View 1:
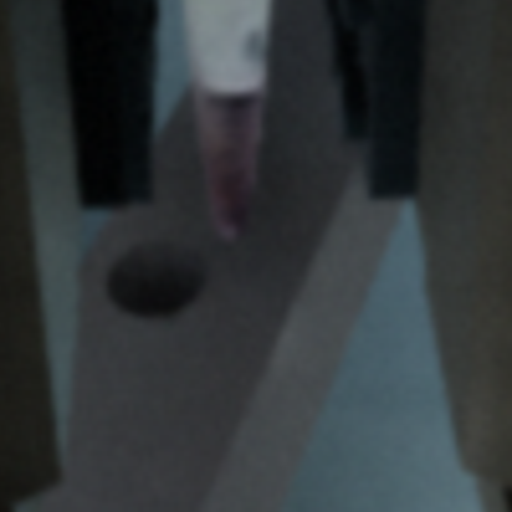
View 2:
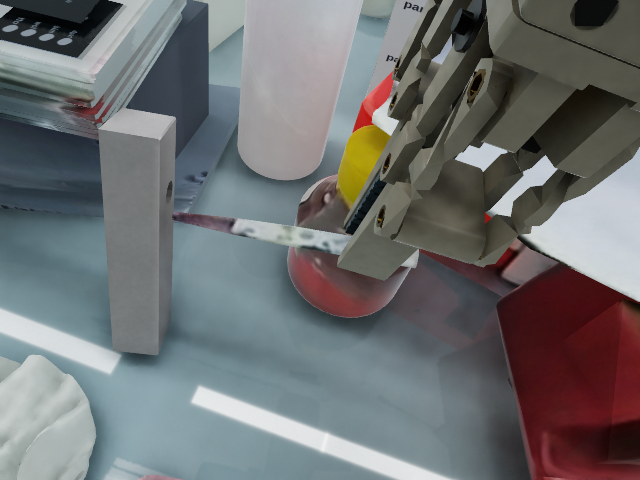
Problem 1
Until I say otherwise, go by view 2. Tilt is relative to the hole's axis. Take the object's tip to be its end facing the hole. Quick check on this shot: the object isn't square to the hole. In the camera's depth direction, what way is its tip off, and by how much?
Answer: Away from the camera, 9.7°
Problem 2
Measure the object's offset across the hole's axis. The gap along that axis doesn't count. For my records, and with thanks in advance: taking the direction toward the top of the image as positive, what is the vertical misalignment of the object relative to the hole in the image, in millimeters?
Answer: -9 mm
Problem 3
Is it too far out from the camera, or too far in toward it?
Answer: Too far in toward the camera, 3 mm.
